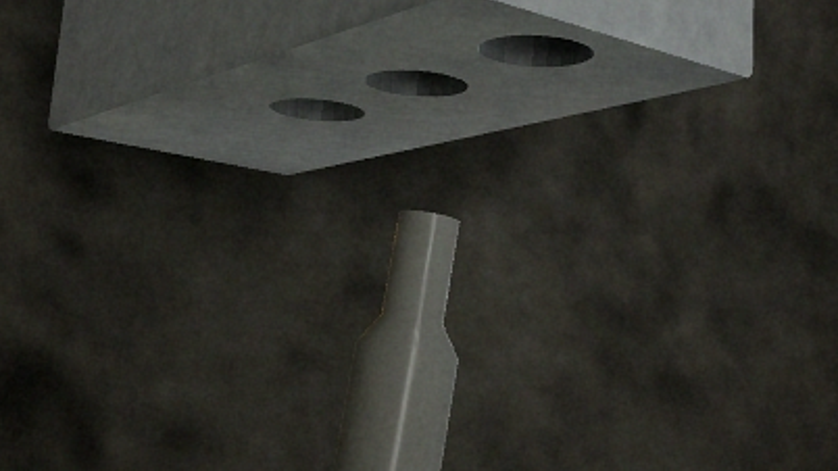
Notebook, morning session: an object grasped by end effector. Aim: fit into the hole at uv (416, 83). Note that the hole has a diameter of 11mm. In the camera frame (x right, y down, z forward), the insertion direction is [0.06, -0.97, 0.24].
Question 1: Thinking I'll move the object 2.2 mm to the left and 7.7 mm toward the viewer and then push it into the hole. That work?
Not yet. That move goes the wrong way. Swing the object's tail end 6° to the right, pivoting on its leading end. Move the object 2.2 mm to the left and 7.7 mm away from the viewer. Then push it straight in.
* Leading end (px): (429, 216)
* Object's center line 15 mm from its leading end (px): (403, 370)
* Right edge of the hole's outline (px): (468, 87)
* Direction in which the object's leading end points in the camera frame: [0.16, -0.96, 0.22]
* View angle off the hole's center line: 76°
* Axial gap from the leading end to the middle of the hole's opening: 15.3 mm
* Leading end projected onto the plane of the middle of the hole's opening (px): (439, 66)
